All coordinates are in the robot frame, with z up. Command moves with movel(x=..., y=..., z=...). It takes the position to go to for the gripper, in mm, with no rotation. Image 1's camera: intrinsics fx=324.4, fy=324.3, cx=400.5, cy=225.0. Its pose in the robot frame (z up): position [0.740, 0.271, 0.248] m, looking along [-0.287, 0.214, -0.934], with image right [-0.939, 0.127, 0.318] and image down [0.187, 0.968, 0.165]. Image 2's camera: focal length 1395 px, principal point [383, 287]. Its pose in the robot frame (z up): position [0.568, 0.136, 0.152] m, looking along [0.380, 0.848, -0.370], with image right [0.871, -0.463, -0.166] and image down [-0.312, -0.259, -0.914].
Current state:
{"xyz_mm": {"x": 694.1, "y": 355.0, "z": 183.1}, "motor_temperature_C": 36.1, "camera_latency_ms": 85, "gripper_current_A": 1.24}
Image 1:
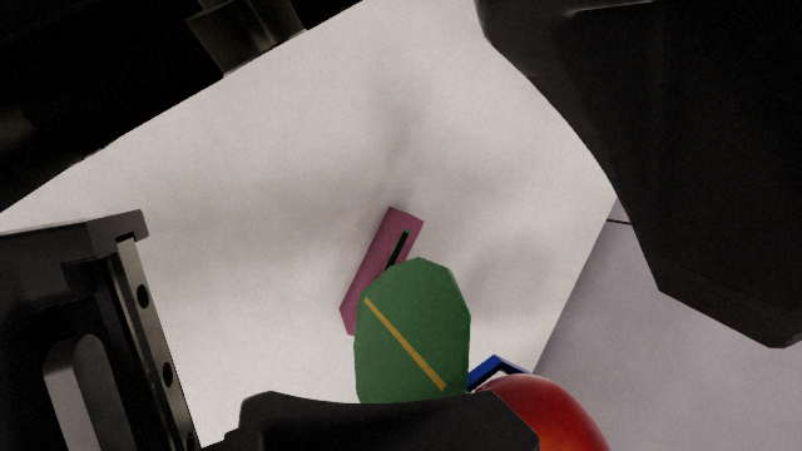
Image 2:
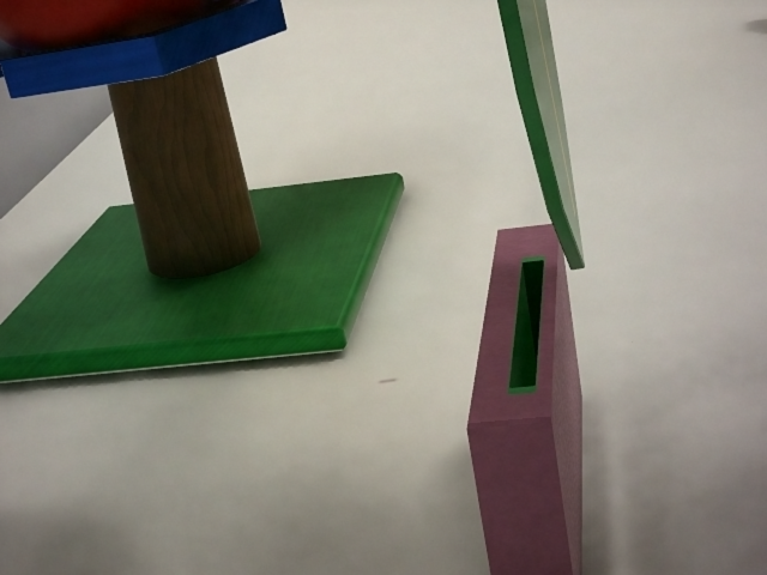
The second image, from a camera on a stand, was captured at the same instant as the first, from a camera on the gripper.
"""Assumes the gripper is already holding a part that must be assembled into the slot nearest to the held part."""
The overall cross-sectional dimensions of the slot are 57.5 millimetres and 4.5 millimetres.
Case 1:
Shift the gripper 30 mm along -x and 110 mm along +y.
movel(x=664.1, y=465.0, z=183.1)
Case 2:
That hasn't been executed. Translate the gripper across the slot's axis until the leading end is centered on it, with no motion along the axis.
movel(x=674.2, y=343.3, z=183.1)
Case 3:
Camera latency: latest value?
85 ms
